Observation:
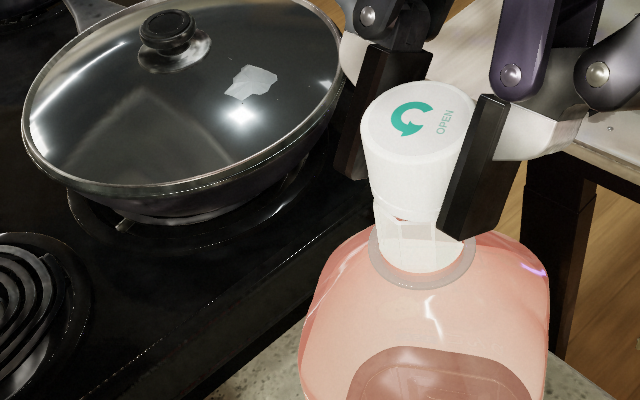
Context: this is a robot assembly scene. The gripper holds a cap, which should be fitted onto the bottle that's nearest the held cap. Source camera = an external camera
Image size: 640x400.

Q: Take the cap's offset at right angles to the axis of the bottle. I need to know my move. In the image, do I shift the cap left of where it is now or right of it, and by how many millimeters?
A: Left of it, 3 mm
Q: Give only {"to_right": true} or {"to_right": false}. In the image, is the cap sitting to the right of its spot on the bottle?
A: {"to_right": true}
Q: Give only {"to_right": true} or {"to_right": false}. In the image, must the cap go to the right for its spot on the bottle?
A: {"to_right": false}
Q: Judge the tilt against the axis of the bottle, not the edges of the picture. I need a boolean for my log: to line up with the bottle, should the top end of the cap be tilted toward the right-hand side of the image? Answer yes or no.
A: yes
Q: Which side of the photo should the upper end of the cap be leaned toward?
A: The right.
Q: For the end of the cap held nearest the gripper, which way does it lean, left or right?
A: left
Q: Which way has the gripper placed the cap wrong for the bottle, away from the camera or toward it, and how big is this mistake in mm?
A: Away from the camera, 1 mm.
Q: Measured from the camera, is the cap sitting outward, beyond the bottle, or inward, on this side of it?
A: Outward
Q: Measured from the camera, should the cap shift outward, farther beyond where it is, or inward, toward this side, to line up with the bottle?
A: Inward
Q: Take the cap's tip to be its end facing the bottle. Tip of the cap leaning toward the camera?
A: No
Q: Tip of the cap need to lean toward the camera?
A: Yes
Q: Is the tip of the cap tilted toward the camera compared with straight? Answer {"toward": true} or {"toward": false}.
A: {"toward": false}
